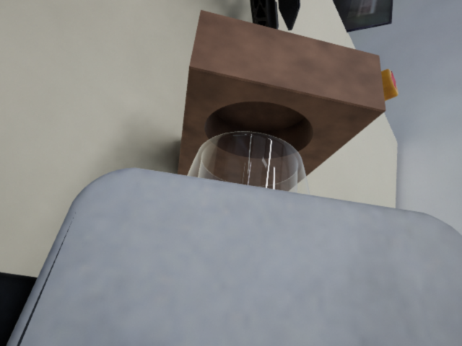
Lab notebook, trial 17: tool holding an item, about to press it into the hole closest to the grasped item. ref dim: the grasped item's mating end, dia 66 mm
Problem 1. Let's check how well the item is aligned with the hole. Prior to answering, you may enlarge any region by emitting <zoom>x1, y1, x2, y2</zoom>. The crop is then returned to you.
<zoom>90, 0, 350, 260</zoom>
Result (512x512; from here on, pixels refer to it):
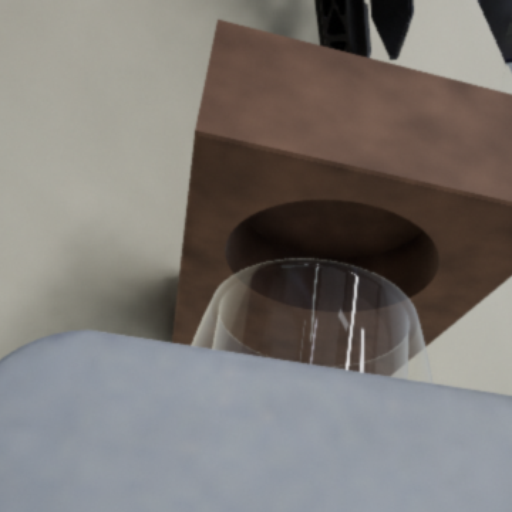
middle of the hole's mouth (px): [329, 264]
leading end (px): [313, 320]
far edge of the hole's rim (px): [325, 311]
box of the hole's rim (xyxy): [225, 199, 438, 311]
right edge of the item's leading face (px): [416, 329]
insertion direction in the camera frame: [0.10, -0.91, 0.39]
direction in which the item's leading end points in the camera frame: [0.12, -0.86, 0.49]
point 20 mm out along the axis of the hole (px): [325, 319]
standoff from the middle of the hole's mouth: 0.0289 m
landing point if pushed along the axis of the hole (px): [320, 234]
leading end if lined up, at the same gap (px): [323, 345]
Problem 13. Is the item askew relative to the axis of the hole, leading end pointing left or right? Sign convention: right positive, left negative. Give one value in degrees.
1
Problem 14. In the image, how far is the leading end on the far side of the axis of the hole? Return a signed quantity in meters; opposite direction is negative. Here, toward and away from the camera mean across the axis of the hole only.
-0.0174
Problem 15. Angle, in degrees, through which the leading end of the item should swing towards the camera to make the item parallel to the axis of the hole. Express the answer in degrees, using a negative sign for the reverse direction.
6
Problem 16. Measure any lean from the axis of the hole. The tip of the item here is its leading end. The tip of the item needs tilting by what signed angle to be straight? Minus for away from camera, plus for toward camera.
+6°
